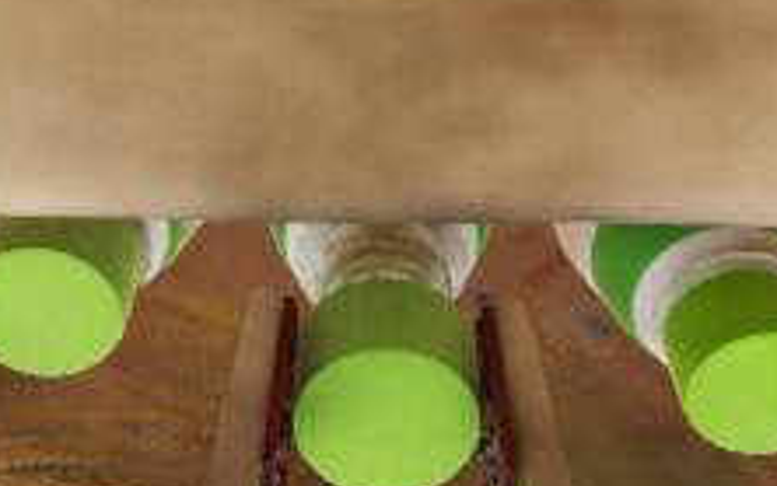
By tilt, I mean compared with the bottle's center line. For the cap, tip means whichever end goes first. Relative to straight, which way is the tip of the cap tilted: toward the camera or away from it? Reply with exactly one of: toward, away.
away
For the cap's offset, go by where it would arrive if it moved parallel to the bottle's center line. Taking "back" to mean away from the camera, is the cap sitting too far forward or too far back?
too far forward
